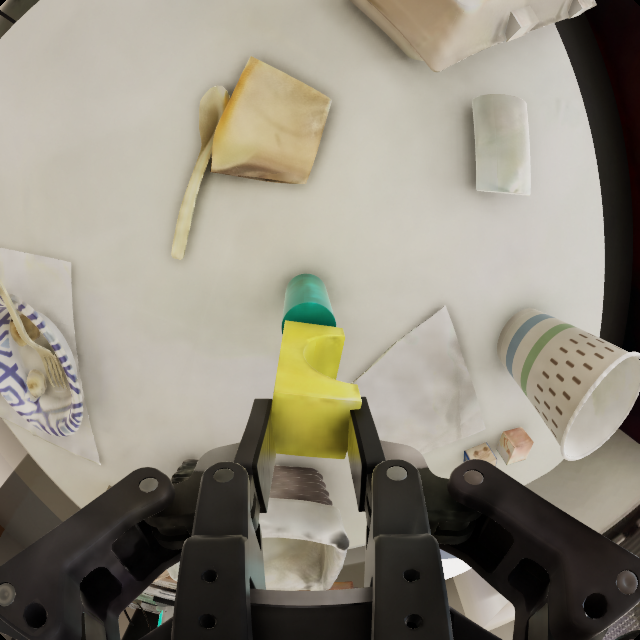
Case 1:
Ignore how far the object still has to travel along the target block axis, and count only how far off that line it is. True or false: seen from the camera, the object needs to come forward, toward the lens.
True

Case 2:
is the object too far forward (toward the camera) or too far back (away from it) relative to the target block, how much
too far back, 10.4 mm

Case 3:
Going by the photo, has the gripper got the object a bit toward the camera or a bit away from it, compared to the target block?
A bit away from the camera, 10.4 mm.

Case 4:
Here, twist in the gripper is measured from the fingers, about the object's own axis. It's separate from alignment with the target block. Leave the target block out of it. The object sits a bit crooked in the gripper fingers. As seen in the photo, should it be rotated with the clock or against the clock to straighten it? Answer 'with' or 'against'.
against

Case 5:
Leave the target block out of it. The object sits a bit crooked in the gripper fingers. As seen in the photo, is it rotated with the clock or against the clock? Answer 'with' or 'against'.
with
